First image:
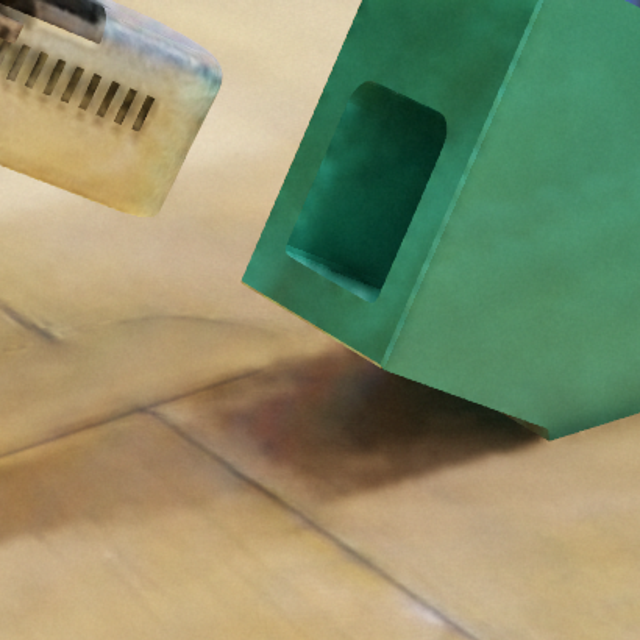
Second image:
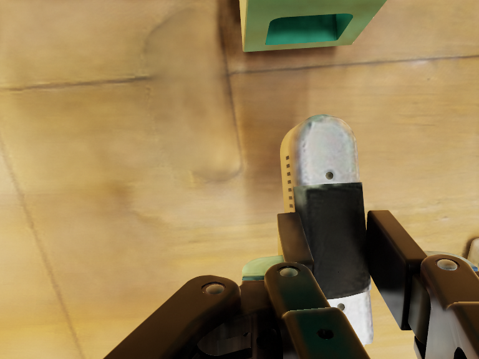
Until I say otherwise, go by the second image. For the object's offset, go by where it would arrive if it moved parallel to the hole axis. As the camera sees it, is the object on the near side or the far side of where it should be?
the far side
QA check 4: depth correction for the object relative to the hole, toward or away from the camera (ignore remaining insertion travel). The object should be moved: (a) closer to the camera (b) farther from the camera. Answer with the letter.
a
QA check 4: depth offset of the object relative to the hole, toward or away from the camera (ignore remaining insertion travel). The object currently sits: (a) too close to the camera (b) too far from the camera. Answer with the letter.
b
